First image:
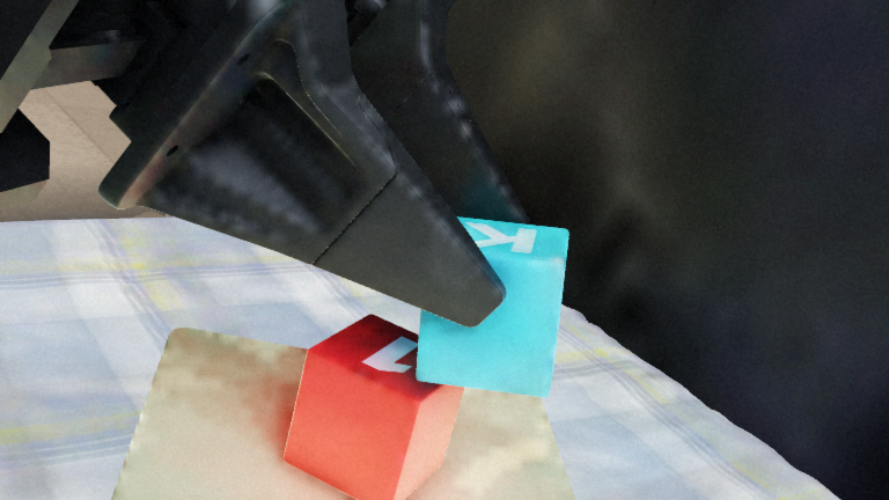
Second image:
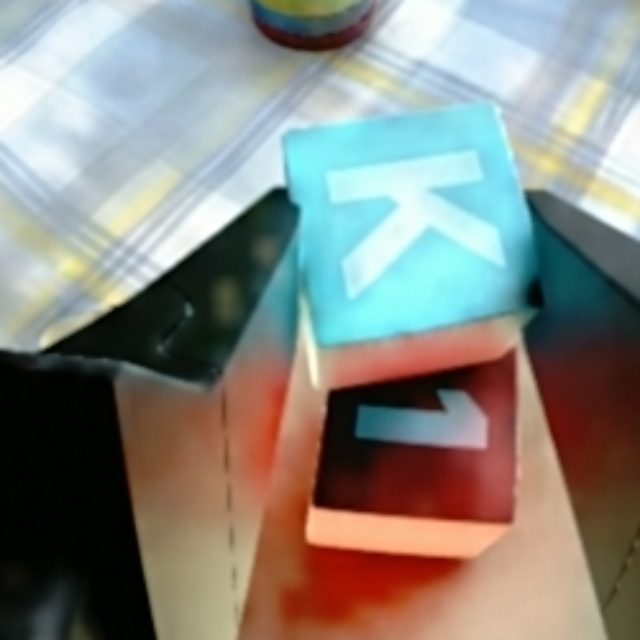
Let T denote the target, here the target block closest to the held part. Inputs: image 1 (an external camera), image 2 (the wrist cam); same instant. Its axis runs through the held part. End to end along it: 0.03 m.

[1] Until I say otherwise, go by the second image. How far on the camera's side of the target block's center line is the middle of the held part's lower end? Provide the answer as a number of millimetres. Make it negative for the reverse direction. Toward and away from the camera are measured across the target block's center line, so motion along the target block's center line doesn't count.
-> -19.3
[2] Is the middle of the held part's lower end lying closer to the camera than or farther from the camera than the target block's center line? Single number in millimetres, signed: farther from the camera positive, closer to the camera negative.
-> 19.3
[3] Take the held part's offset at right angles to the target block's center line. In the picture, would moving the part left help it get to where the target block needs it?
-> No
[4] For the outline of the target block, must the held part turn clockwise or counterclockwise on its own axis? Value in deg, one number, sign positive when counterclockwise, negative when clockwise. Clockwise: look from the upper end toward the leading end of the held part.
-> -16
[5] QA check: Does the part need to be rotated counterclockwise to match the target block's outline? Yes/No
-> No
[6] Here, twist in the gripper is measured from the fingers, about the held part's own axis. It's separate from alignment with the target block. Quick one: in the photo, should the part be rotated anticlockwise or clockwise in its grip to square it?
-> It should be rotated clockwise in its grip.
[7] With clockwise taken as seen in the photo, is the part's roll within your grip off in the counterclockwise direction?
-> Yes
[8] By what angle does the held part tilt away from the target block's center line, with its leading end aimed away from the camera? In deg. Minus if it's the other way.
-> 11
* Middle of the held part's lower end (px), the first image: (489, 365)
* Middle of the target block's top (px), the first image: (393, 353)
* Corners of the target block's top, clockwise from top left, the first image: (305, 348), (370, 311), (475, 358), (419, 402)
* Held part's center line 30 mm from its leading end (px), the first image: (500, 239)
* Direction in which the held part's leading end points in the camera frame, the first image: [-0.07, 0.95, 0.29]
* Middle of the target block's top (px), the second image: (422, 425)
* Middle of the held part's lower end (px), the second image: (392, 287)
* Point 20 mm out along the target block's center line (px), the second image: (443, 376)
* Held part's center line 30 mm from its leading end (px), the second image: (413, 216)
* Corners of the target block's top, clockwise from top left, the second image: (333, 327), (520, 344), (518, 525), (308, 509)
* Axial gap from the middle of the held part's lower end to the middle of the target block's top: 4.0 mm
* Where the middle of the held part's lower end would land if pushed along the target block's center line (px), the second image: (389, 298)
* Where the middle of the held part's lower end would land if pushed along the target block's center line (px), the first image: (484, 380)
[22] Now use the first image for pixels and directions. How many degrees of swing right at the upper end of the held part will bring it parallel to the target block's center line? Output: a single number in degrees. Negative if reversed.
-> 10
